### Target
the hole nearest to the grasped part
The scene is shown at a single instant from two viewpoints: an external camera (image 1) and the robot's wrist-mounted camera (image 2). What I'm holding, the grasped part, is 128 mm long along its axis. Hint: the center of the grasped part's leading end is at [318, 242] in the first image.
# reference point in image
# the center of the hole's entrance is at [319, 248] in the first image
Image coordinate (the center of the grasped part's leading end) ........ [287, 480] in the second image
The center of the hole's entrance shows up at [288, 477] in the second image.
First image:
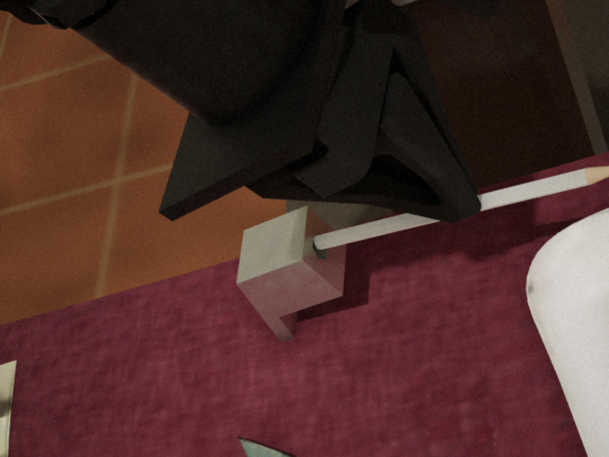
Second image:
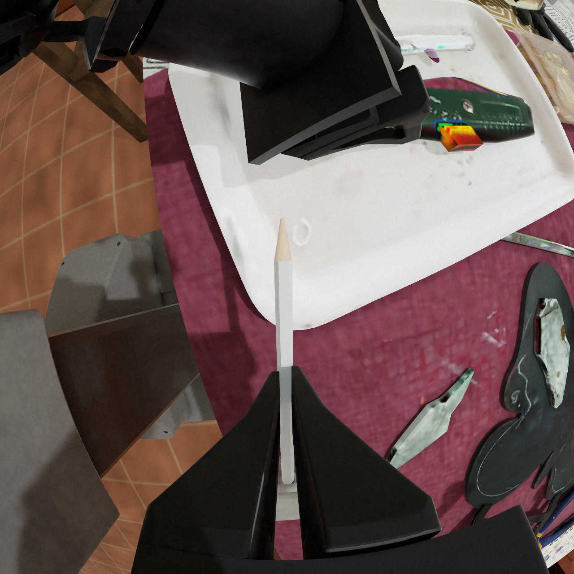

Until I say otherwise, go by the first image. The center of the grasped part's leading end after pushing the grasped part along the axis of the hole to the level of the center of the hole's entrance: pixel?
[315, 244]

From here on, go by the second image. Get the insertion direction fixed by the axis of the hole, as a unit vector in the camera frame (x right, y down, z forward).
[0.13, 0.95, 0.27]

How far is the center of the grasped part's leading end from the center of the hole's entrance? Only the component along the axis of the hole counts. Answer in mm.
1.7 mm

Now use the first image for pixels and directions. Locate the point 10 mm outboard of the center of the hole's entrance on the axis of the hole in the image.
[340, 240]

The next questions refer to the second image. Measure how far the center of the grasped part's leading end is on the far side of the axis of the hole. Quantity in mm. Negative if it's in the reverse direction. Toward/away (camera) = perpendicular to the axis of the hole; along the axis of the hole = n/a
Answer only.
-3.1

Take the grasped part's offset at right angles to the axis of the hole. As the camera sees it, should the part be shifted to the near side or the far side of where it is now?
the far side

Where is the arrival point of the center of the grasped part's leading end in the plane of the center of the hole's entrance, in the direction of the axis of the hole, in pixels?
[288, 481]

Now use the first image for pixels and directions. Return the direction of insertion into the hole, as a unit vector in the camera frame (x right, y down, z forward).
[-0.80, 0.30, 0.51]

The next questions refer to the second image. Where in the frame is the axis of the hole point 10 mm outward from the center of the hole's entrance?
[285, 466]

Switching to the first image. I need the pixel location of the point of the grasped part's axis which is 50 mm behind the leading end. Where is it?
[426, 216]
